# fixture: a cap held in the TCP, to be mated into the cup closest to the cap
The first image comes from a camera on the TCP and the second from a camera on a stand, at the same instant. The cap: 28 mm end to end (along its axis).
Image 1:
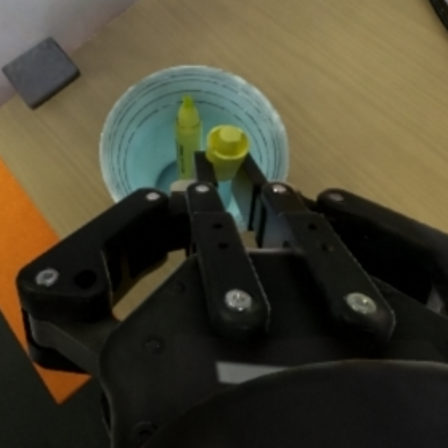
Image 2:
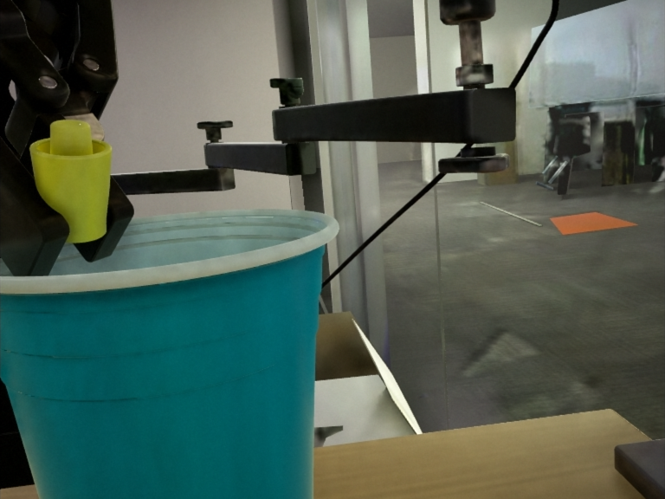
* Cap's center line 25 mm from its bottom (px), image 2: (70, 135)
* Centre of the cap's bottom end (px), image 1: (220, 168)
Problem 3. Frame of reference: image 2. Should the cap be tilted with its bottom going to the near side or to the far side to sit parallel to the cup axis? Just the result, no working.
Near side
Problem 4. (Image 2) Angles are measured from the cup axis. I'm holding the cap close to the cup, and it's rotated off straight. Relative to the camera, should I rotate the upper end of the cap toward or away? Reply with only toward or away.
away
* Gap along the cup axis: 3.3 mm
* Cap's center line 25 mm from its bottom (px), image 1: (229, 137)
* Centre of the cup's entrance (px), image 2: (154, 235)
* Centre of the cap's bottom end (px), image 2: (75, 231)
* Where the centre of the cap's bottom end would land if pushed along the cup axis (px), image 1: (220, 170)
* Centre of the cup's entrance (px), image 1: (191, 146)
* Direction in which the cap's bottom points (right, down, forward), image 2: [-0.10, 0.91, 0.40]
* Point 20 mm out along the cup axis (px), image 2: (144, 159)
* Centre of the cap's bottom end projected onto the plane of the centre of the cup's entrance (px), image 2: (77, 243)
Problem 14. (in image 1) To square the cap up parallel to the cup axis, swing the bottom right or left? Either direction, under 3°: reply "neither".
neither
